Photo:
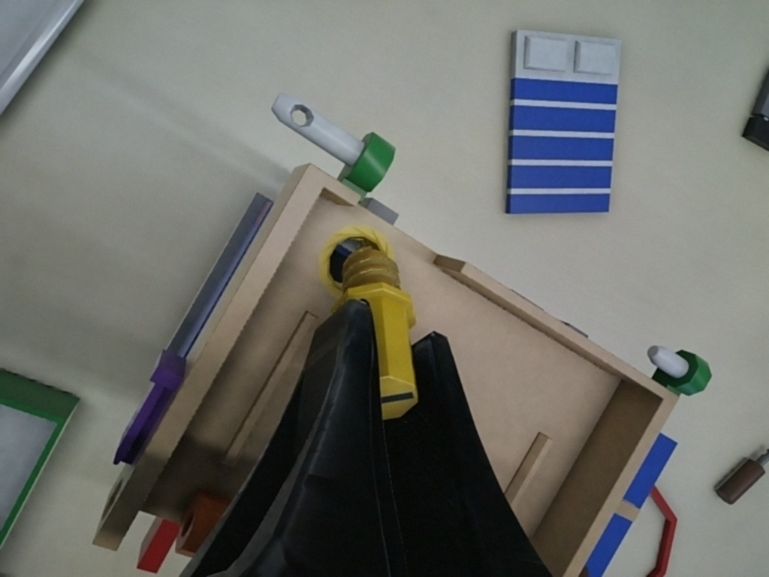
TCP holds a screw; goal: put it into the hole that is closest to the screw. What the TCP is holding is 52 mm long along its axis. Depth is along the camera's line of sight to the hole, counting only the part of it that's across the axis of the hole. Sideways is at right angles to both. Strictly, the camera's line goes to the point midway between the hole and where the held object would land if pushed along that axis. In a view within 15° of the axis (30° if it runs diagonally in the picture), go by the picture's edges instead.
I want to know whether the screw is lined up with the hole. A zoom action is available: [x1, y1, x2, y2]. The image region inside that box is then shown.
[310, 220, 450, 360]
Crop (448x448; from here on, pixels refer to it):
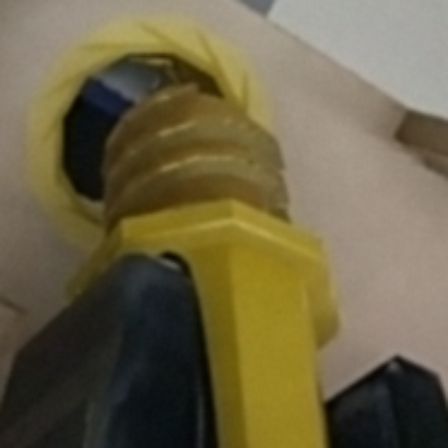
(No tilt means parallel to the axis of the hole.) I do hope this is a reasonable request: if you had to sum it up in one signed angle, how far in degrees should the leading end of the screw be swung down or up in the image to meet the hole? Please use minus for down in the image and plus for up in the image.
-35°
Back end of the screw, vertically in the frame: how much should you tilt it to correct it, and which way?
35°, up
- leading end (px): (191, 144)
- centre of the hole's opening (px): (151, 144)
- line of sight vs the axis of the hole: 17°
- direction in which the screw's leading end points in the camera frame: [-0.07, -0.70, 0.71]
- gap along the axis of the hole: 9.9 mm
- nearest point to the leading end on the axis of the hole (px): (176, 156)
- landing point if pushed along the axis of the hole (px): (165, 132)
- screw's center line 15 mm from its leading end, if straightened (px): (235, 165)
